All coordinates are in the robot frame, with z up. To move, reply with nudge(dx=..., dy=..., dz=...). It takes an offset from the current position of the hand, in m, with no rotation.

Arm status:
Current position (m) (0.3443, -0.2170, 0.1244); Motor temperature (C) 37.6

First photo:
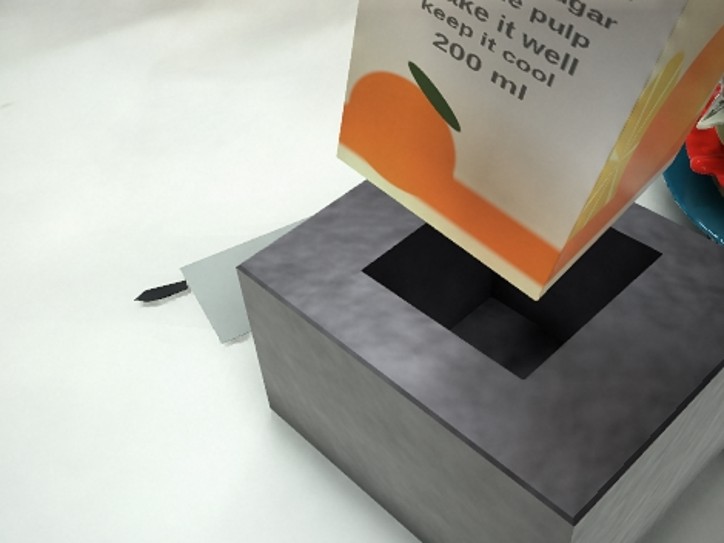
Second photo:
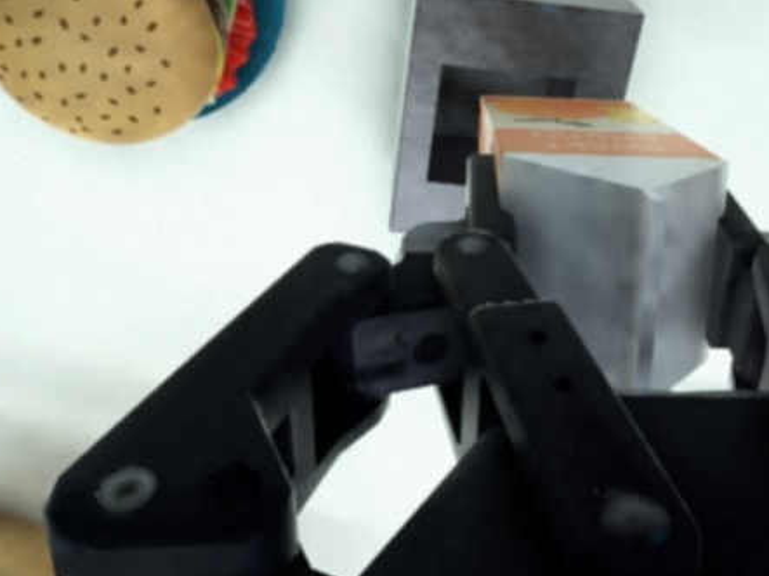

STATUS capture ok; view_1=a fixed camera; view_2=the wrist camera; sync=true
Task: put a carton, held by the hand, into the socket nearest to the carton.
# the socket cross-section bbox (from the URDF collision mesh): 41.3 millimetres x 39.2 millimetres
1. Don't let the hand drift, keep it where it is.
nudge(dx=0.0000, dy=0.0000, dz=0.0000)
